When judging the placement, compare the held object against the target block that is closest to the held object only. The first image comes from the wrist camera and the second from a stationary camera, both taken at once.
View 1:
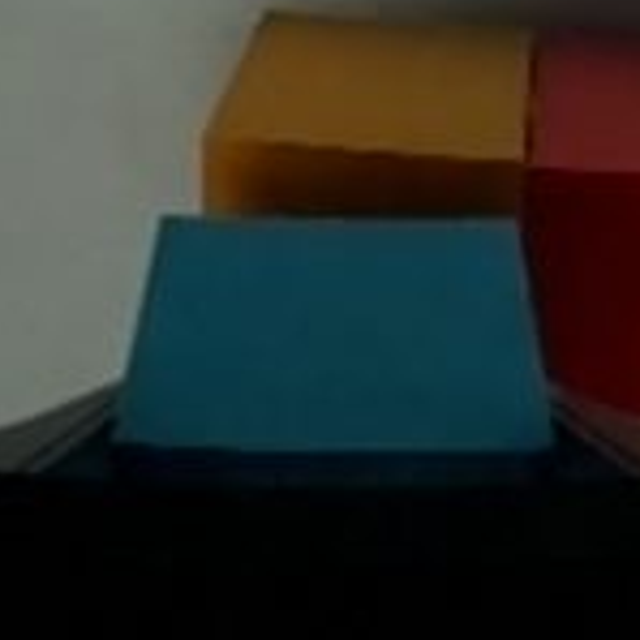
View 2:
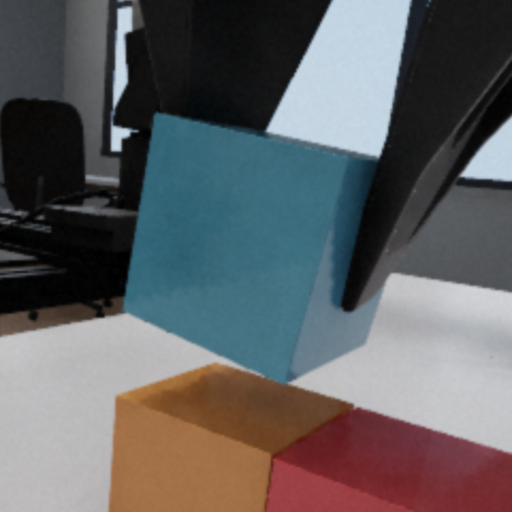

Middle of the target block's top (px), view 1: (354, 279)
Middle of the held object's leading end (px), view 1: (335, 353)
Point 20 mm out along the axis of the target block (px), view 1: (329, 371)
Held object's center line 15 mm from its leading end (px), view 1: (333, 434)
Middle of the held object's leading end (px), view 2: (248, 329)
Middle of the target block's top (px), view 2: (238, 399)
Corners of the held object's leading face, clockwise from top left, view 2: (121, 311), (223, 290), (365, 345), (284, 386)
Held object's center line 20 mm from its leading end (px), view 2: (270, 240)
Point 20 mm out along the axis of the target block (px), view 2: (249, 313)
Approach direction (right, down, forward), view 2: [-0.09, 0.95, 0.30]
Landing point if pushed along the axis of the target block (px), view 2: (239, 399)
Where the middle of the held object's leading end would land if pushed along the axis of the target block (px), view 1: (355, 278)

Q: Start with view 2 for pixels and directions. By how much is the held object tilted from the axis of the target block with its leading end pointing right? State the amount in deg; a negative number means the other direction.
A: -7

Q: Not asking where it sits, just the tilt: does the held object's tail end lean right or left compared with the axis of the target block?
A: Right

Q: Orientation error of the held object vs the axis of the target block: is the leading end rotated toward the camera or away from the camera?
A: Away

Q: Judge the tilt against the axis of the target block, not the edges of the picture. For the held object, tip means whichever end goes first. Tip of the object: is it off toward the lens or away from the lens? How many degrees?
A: Away from the lens, 5°

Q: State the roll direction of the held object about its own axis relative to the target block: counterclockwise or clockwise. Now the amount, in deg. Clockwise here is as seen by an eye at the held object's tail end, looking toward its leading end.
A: 1° counterclockwise

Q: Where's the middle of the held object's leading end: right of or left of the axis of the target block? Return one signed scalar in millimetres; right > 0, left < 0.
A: 0
